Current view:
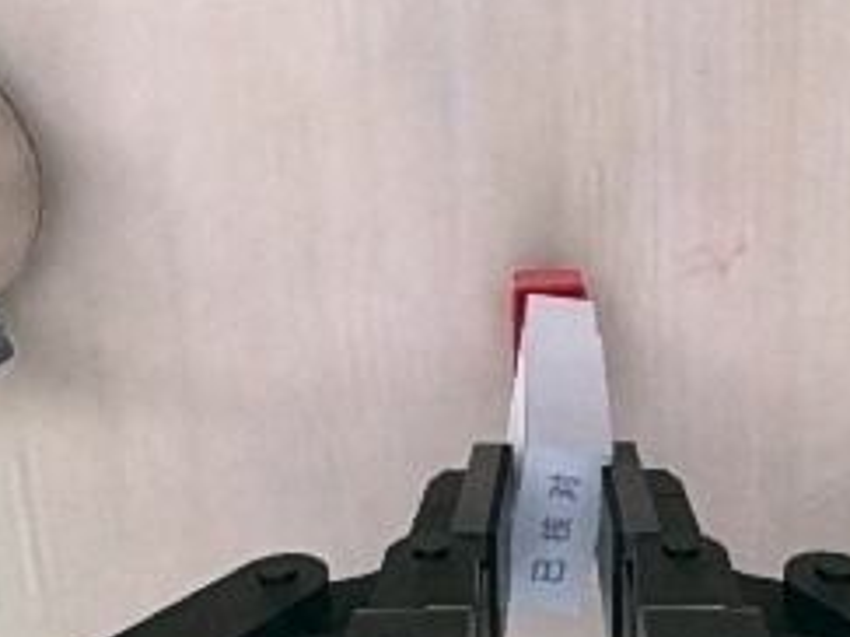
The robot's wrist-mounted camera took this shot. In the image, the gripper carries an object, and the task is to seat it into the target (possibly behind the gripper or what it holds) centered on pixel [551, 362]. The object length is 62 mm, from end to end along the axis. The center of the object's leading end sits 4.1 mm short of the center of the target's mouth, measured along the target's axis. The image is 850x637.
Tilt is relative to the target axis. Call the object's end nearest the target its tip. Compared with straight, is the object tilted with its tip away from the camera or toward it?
It's tilted with its tip toward the camera.
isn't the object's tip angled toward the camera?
yes
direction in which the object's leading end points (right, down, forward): [-0.01, -0.38, 0.92]
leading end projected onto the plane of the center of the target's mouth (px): (549, 360)
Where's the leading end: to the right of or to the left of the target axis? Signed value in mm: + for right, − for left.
0
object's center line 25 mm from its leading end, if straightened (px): (552, 399)
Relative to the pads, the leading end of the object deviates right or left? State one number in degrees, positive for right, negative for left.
-1
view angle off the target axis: 16°
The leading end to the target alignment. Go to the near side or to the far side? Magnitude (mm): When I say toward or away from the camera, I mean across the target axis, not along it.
0 mm
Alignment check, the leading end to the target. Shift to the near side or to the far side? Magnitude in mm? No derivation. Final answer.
0 mm
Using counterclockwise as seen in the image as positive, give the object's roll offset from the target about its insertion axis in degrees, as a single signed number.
-9
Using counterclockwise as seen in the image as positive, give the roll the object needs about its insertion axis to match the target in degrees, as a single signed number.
9
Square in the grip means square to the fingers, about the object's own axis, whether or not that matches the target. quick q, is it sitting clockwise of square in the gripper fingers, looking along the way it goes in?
yes
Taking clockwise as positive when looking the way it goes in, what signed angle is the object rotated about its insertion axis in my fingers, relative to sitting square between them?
8°
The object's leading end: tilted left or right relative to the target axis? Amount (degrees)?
1° right
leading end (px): (549, 365)
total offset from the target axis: 1 mm
